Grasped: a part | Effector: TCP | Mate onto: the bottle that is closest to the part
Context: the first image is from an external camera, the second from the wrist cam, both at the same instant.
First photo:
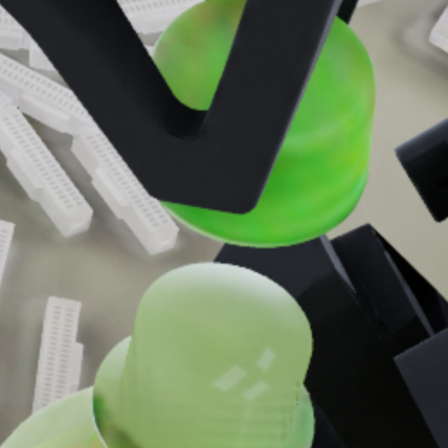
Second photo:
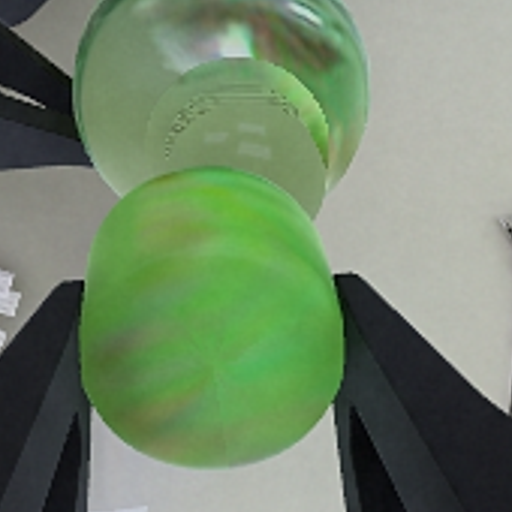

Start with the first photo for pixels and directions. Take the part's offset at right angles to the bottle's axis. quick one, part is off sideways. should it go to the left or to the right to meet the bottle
to the right
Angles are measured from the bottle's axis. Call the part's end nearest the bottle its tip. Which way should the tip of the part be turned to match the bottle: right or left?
Left
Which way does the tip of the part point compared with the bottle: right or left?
Right
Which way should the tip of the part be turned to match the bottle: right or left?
Left
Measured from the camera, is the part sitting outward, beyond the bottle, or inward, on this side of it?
Outward
